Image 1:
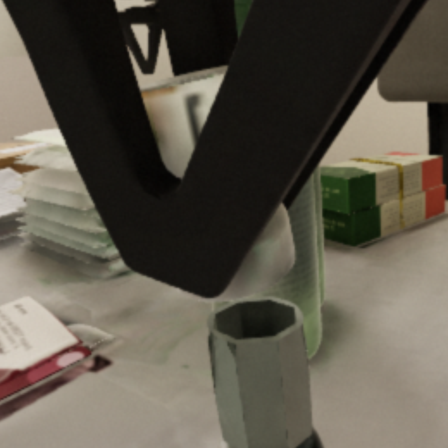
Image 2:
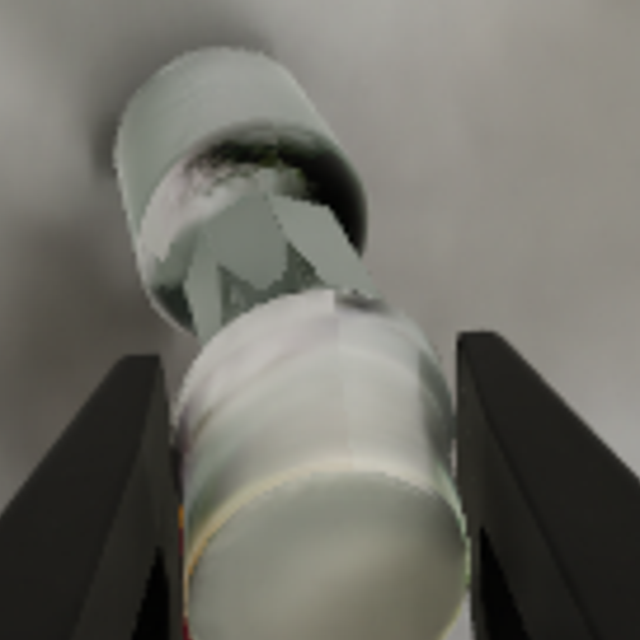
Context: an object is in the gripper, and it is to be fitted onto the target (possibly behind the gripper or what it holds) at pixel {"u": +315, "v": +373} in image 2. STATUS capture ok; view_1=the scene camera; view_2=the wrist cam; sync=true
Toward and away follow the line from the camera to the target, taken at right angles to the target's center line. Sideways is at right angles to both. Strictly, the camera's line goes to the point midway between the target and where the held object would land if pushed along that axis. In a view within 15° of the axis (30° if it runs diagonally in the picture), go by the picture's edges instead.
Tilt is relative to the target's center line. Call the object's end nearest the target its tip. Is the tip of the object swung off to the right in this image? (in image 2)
Yes.
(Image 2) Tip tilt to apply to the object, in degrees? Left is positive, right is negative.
+6.4°
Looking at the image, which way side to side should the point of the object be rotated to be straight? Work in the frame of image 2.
Left
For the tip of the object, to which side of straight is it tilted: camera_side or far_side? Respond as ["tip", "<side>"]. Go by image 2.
["tip", "far_side"]
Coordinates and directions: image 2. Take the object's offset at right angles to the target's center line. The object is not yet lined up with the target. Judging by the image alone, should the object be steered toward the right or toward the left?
Toward the right
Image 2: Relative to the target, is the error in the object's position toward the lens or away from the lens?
Toward the lens
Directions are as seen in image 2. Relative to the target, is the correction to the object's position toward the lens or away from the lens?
Away from the lens
